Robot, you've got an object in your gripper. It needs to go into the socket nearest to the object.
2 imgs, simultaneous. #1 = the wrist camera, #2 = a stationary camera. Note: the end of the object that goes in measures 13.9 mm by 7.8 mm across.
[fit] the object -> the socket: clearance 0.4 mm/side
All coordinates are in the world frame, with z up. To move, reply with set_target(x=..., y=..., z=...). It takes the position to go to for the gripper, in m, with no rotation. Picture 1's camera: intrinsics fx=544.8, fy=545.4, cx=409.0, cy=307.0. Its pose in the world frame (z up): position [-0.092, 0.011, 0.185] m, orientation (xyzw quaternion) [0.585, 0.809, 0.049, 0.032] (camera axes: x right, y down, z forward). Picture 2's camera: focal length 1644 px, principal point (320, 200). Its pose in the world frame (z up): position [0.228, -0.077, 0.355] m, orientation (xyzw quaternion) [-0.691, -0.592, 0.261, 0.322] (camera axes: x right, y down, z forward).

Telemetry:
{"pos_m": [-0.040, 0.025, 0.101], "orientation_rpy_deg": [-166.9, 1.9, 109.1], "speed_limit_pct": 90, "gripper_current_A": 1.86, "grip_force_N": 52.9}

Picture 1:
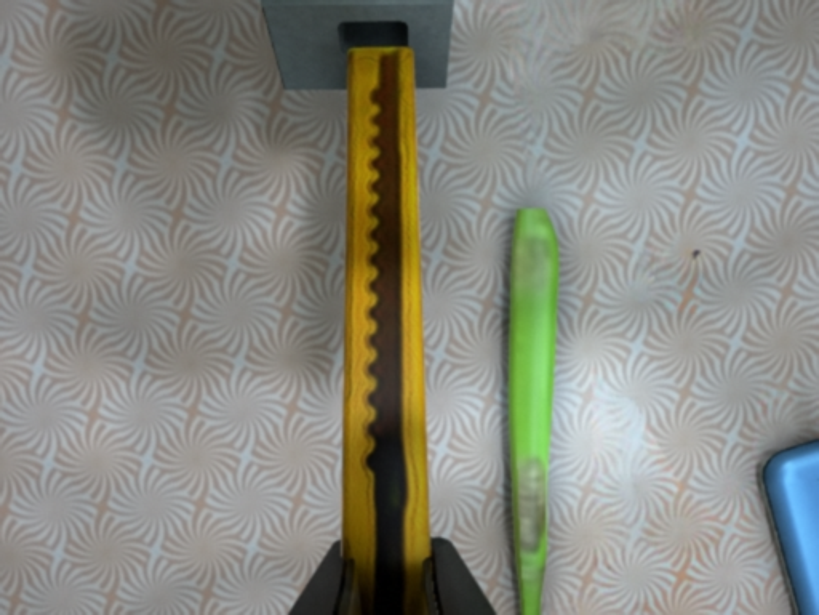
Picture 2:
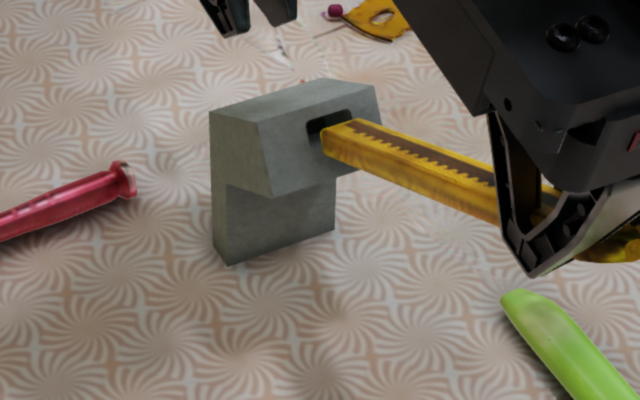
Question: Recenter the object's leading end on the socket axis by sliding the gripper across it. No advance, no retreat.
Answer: set_target(x=-0.041, y=0.023, z=0.103)
